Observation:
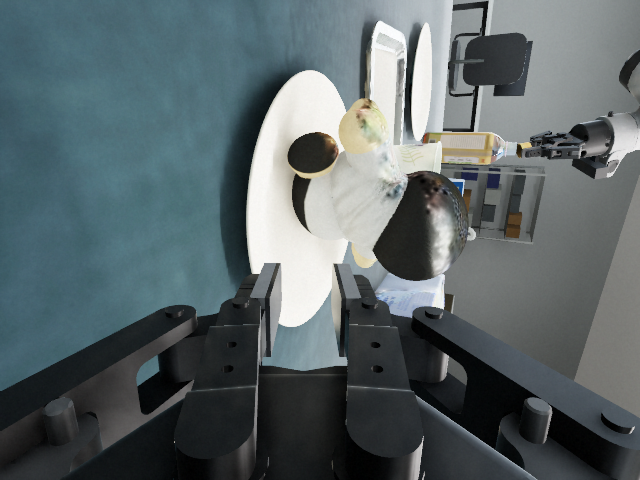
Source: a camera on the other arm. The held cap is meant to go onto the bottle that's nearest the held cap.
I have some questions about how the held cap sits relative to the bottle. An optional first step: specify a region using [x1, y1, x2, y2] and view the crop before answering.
[460, 100, 560, 200]
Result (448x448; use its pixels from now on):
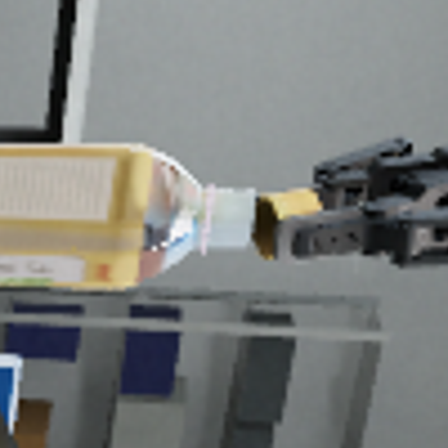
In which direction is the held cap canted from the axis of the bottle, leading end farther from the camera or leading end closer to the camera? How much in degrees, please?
Closer, 19°
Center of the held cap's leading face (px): (265, 227)
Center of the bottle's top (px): (251, 219)
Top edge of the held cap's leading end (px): (264, 195)
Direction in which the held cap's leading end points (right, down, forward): [-0.98, 0.14, 0.11]
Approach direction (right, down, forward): [-0.92, -0.12, 0.38]
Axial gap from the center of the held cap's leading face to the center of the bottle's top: 7.2 mm
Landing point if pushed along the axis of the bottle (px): (249, 227)
